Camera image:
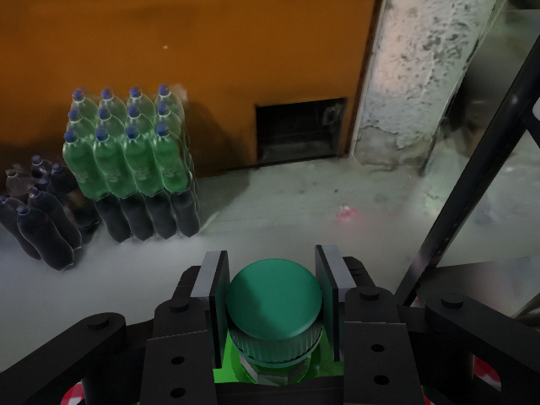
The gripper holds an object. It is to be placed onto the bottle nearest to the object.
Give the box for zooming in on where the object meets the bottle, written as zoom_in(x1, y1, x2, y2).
zoom_in(210, 245, 370, 405)
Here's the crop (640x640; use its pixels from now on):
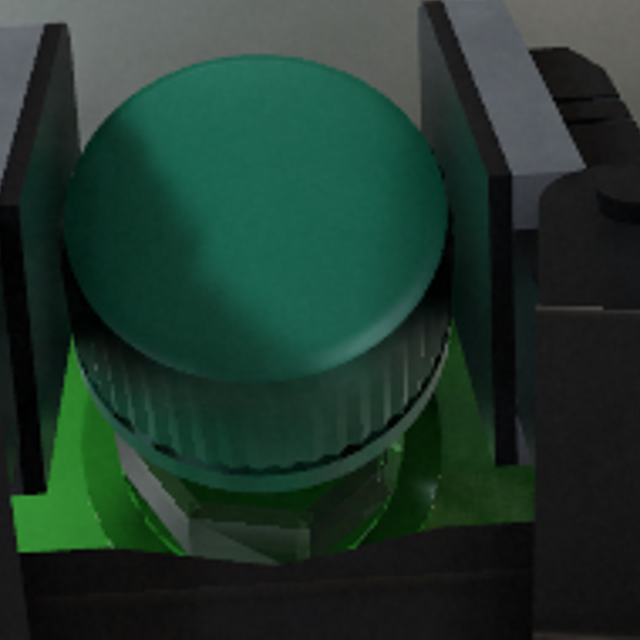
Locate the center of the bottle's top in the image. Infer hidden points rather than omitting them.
[262, 377]
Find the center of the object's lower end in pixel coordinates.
[261, 311]
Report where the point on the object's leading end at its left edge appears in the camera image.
[74, 312]
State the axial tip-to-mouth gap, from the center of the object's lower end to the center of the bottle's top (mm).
5.3
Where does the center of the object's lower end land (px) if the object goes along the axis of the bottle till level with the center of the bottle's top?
[260, 335]
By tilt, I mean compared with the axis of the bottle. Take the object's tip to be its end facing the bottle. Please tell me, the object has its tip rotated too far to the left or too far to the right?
Too far to the right.
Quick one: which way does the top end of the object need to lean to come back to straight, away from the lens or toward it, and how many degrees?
Toward the lens, 9°
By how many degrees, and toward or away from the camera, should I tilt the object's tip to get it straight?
9 degrees, away from the camera.
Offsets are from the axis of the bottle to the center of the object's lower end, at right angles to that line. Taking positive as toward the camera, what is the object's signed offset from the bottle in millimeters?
-3.7 mm
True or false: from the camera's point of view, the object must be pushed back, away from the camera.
False
